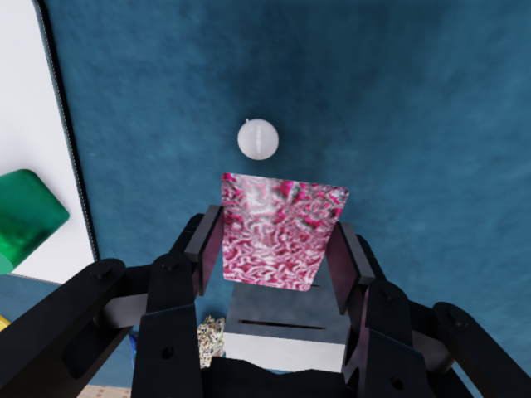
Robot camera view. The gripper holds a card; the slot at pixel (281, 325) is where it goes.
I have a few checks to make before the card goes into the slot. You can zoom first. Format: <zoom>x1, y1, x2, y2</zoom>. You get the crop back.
<zoom>180, 110, 430, 360</zoom>
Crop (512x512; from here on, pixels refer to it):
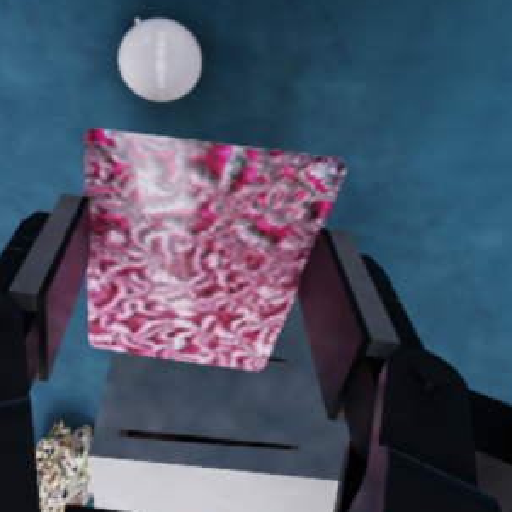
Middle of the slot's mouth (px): (208, 440)
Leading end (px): (175, 359)
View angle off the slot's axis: 30°
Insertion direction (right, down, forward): [-0.02, 0.85, 0.53]
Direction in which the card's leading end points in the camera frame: [-0.10, 0.77, 0.63]
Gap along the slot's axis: 34.1 mm
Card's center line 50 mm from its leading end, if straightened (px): (179, 237)
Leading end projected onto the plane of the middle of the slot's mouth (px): (174, 420)
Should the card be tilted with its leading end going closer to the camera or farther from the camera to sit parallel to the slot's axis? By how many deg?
Closer, 7°
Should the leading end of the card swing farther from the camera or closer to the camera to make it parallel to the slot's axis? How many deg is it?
Closer, 7°
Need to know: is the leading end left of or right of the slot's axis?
Left
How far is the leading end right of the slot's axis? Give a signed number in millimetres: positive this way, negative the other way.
-12.5
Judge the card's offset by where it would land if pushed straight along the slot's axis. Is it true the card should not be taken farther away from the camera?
Yes
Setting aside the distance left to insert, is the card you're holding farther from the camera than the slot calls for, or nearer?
Farther
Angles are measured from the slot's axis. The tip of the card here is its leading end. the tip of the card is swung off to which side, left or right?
left
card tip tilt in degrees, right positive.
-6
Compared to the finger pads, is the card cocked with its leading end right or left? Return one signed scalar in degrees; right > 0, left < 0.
0
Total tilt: 9°
